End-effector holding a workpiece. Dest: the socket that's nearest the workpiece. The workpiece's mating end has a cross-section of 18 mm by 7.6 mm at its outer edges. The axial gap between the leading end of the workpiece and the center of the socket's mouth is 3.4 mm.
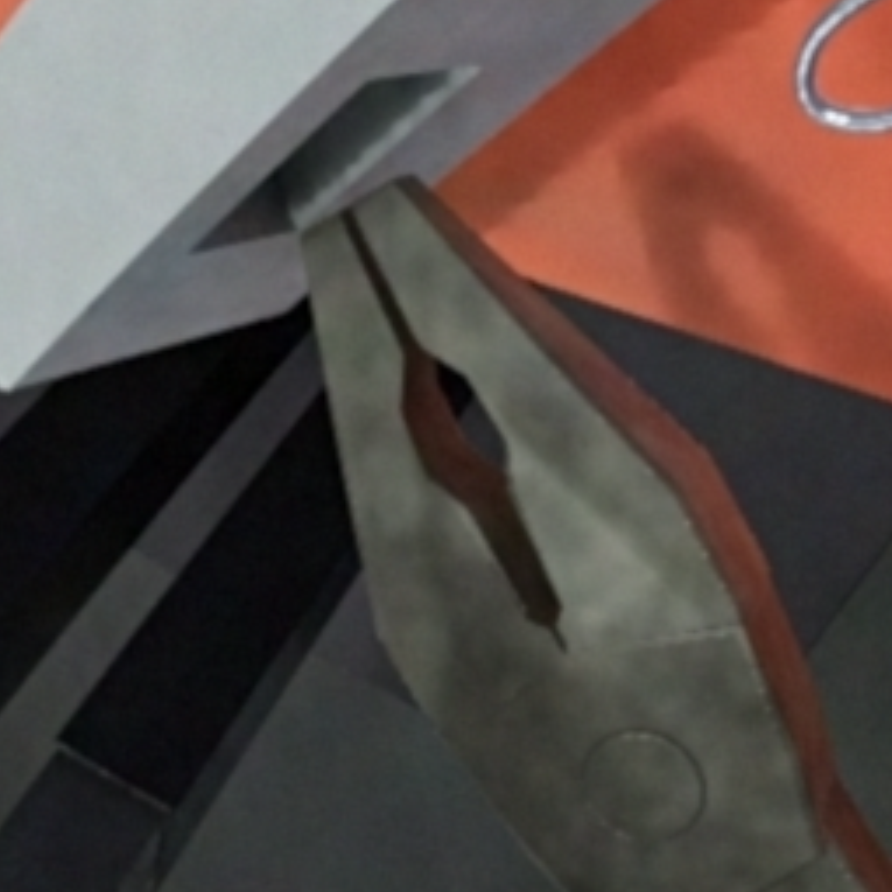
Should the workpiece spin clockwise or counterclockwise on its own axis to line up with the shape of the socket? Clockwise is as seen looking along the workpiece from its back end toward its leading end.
Counterclockwise

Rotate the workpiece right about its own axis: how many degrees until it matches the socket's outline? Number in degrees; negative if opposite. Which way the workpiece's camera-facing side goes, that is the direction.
-17

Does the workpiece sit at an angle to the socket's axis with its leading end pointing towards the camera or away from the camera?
Towards

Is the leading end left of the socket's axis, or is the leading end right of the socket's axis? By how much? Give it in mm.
0.3 mm right

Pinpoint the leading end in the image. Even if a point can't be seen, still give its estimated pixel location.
[356, 202]

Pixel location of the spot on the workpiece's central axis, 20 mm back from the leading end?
[494, 460]

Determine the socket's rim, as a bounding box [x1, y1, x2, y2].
[182, 65, 485, 256]

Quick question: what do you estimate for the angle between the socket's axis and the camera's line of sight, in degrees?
73

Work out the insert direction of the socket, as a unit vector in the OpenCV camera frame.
[-0.50, -0.86, 0.12]

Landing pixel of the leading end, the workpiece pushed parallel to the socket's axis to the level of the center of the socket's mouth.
[334, 160]

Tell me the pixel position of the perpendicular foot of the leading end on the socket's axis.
[352, 204]

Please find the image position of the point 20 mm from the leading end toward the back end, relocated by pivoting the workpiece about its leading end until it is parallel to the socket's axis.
[497, 458]
